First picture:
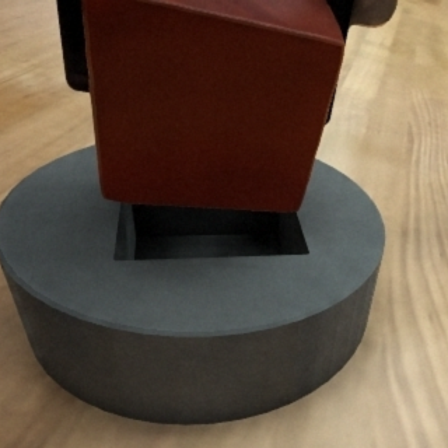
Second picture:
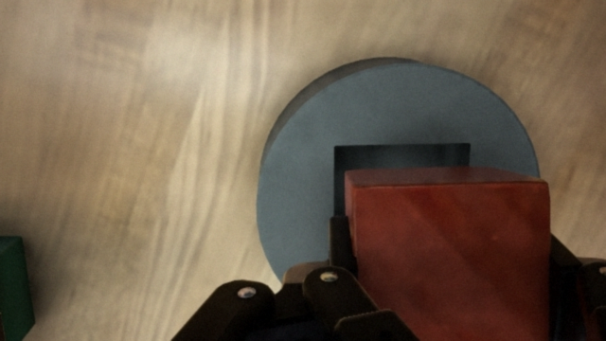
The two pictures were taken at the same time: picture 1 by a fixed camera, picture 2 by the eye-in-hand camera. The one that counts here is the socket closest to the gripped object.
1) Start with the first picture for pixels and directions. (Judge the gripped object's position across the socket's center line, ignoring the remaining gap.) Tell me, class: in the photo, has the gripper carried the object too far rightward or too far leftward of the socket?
It has carried it too far leftward.
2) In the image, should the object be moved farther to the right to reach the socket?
Yes
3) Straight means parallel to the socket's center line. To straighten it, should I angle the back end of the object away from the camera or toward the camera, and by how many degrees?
Away from the camera, 11 degrees
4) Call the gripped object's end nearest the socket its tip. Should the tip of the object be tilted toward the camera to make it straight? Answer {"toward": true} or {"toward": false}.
{"toward": true}
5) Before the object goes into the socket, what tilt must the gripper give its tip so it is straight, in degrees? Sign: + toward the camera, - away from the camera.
+11°
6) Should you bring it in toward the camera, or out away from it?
In toward the camera
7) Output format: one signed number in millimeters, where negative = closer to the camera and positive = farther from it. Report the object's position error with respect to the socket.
4.4
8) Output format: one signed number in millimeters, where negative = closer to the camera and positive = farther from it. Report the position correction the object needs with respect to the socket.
-4.4
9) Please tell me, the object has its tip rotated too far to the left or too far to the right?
Too far to the left.
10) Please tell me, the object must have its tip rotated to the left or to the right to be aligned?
To the right.
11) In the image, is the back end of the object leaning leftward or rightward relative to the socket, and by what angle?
Rightward, 6°
